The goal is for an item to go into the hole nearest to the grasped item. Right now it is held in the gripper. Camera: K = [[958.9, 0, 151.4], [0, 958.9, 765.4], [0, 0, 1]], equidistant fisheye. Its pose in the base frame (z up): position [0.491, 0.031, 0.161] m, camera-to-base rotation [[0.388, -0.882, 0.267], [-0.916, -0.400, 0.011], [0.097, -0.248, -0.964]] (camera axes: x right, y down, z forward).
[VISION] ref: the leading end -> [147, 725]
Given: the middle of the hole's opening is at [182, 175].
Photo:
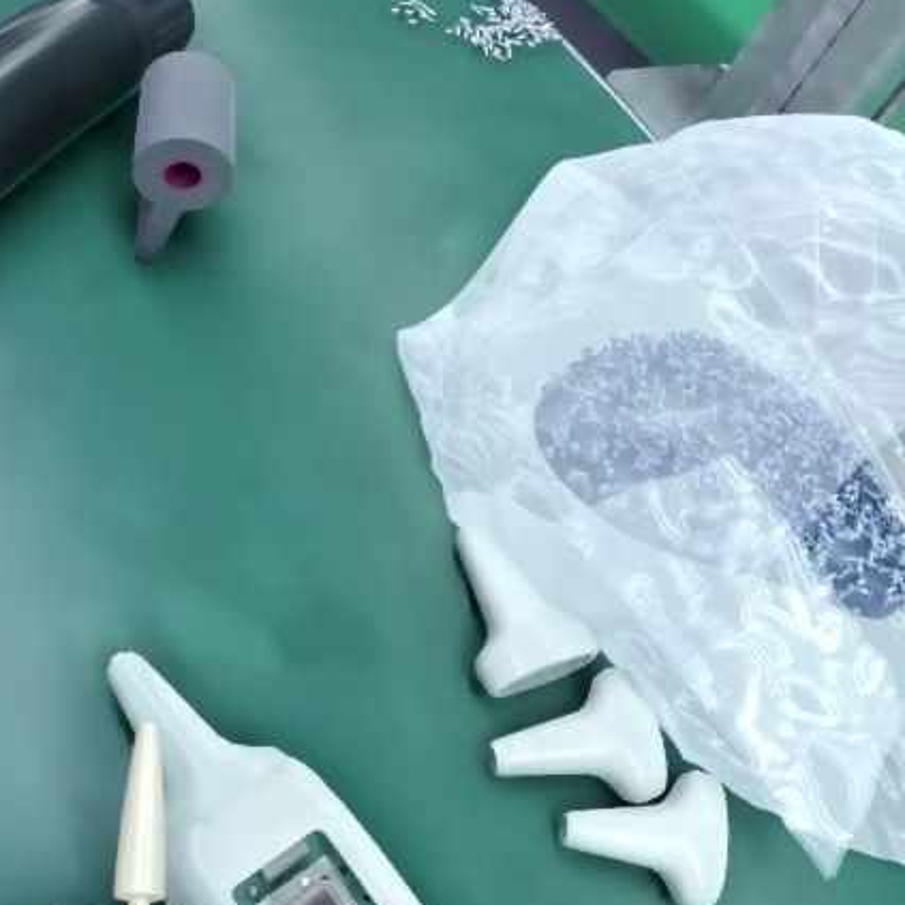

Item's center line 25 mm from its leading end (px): [138, 901]
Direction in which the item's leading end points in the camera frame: [0.05, -0.94, 0.33]
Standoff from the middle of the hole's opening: 118.4 mm
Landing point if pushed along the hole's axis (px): [181, 162]
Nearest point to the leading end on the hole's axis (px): [150, 733]

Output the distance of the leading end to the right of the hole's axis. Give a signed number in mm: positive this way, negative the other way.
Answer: -0.4

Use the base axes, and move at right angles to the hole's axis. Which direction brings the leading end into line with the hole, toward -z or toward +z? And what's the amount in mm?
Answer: -z, 3.5 mm

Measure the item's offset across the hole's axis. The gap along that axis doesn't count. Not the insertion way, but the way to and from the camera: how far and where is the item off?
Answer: 3.6 mm too close to the camera

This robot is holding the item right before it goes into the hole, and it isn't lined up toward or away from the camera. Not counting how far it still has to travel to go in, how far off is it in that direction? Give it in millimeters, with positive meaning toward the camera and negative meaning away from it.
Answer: +3.6 mm

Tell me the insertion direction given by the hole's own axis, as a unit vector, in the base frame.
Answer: [0.94, 0.34, 0.00]

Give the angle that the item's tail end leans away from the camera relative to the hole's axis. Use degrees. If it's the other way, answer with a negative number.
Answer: -5

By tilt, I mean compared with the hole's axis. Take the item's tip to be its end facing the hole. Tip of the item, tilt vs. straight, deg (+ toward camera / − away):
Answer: -5°

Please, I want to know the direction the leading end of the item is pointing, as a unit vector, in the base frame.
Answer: [0.94, 0.34, -0.08]
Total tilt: 5°
